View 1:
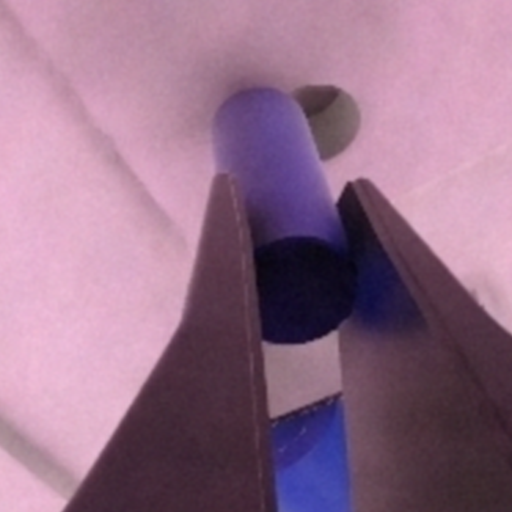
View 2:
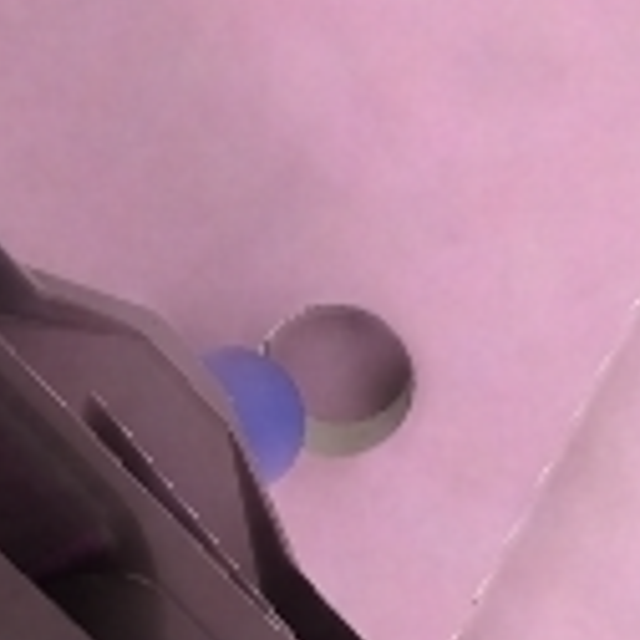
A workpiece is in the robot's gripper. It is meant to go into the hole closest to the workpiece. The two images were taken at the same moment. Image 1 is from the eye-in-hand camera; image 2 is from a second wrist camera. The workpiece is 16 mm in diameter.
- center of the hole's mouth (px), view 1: x=312, y=126
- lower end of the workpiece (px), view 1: x=258, y=130
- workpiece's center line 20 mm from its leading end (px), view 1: x=271, y=186
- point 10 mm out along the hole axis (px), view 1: x=323, y=162
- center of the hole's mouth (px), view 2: x=333, y=381
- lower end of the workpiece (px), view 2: x=234, y=420
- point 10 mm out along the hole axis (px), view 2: x=328, y=404
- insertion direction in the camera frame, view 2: [0.19, -0.23, 0.96]
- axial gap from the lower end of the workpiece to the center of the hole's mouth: 5 mm
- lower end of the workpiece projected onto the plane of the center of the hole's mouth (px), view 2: x=239, y=408
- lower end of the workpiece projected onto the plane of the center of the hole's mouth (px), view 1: x=254, y=113

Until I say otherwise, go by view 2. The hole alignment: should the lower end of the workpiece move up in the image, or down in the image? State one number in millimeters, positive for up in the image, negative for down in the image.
4

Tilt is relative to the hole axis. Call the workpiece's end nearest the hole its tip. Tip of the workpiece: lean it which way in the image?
Left

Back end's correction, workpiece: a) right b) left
a

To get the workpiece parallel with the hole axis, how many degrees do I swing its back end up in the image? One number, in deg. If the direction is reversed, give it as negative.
-8

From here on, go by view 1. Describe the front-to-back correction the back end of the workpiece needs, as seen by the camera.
Leaning away from the camera

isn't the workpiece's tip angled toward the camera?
no
